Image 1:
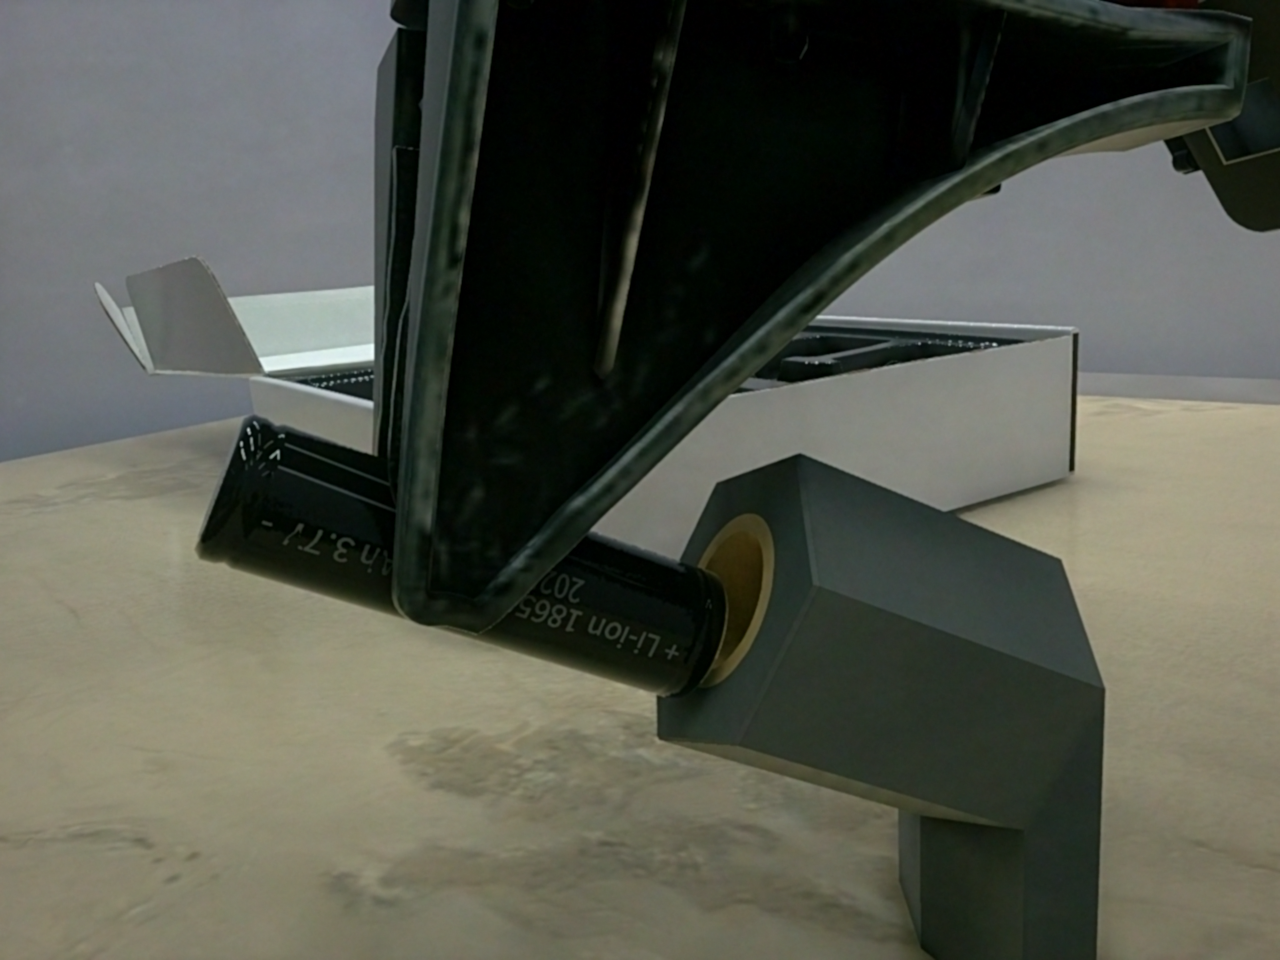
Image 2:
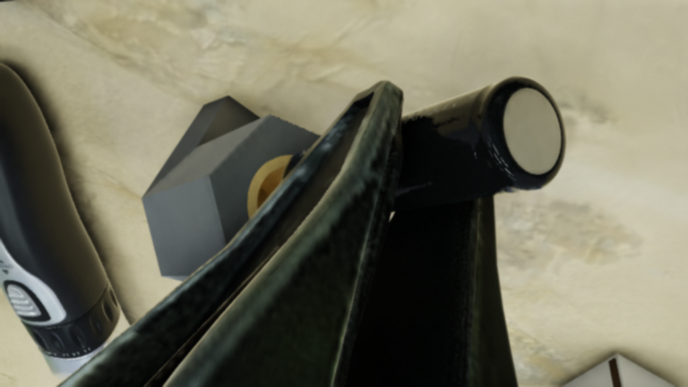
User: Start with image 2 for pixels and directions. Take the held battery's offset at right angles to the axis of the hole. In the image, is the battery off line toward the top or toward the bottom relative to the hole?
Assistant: Toward the top
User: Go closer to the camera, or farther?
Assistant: Closer.
